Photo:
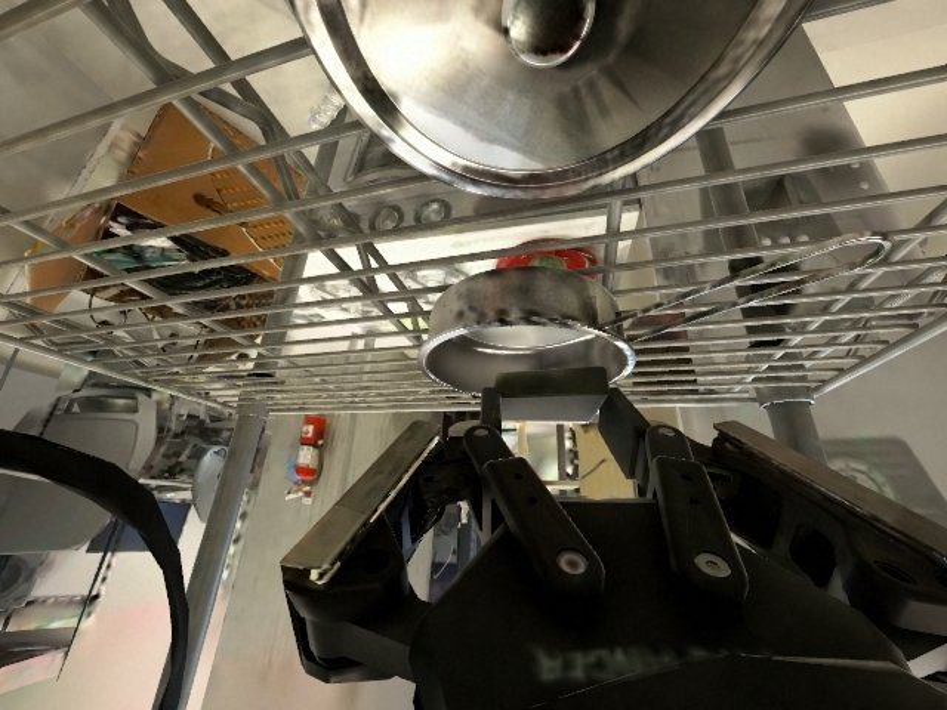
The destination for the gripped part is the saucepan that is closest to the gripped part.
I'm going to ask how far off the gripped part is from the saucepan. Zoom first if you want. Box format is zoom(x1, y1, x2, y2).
zoom(270, 50, 720, 500)
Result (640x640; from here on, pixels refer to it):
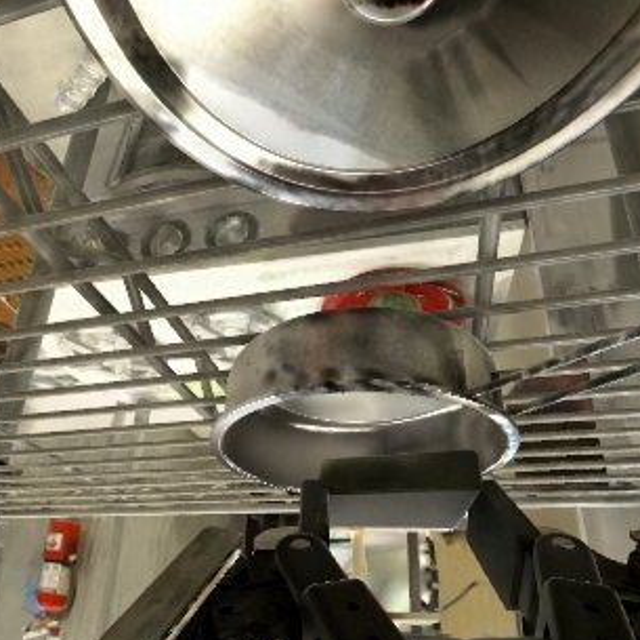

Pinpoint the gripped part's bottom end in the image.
(396, 472)

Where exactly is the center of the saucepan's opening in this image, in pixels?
(359, 456)

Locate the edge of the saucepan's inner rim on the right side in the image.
(503, 454)

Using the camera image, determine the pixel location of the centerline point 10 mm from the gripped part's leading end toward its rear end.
(399, 500)

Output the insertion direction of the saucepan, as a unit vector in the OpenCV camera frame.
[0.05, -0.92, 0.39]

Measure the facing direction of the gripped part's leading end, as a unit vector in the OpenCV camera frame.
[0.01, -0.87, 0.48]

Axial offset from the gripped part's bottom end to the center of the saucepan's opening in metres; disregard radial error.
0.0041 m

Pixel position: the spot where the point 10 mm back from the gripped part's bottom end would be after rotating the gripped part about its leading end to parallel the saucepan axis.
(397, 501)

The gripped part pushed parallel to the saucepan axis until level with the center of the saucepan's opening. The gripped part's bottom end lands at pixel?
(395, 460)

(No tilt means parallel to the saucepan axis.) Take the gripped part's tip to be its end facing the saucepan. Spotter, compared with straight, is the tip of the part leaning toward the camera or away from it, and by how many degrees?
Away from the camera, 6°

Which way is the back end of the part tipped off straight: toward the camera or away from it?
The back end is tipped toward the camera.

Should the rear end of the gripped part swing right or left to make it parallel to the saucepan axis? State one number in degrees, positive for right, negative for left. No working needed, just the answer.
-3

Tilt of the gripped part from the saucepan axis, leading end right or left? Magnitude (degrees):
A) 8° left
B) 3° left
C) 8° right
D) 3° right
B

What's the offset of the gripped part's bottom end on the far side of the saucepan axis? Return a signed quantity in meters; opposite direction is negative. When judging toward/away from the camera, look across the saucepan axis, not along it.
0.0047

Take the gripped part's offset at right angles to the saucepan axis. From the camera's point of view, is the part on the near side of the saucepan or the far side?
The far side.
